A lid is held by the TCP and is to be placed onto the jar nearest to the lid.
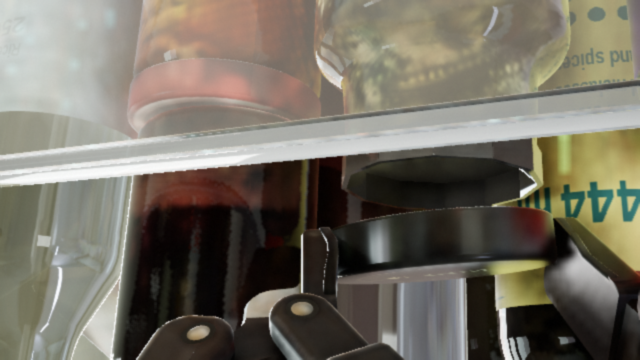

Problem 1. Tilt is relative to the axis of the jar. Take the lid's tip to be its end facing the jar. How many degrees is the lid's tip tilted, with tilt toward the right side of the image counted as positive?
-6°
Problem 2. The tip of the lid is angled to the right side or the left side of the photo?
It is angled to the left side.
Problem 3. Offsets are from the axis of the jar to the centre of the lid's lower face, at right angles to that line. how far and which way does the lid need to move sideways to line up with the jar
1.2 mm right
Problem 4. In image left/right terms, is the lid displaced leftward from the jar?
Yes
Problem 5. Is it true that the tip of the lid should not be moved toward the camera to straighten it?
Yes
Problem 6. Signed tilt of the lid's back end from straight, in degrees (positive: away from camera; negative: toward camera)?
+4°
